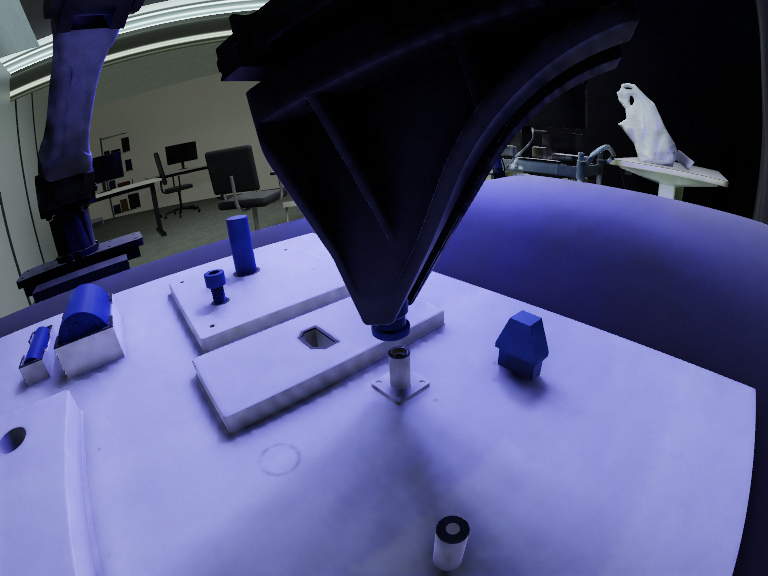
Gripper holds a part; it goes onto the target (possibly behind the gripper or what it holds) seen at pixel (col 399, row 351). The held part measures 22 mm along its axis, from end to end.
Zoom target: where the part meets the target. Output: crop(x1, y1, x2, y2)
crop(350, 300, 450, 400)
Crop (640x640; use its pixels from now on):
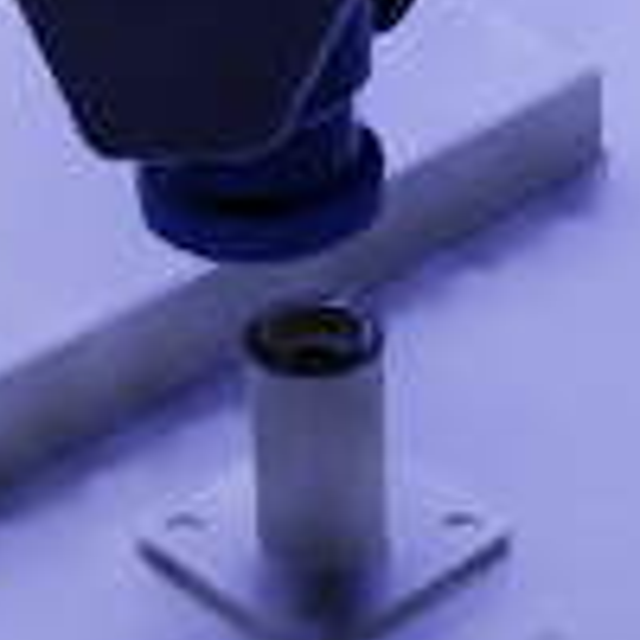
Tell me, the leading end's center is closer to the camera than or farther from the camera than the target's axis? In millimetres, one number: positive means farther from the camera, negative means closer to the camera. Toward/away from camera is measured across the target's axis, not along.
3.2
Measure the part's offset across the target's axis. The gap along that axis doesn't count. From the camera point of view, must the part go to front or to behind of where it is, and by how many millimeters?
To front, 3.2 mm
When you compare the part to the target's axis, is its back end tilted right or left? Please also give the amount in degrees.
1° left
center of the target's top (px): [314, 331]
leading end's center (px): [263, 202]
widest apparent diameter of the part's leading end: 247 px
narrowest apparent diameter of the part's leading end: 128 px
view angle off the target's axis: 56°
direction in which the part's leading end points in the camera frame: [0.07, 0.91, 0.42]
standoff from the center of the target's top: 7.2 mm
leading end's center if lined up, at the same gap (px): [309, 228]
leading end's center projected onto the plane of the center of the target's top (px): [268, 304]
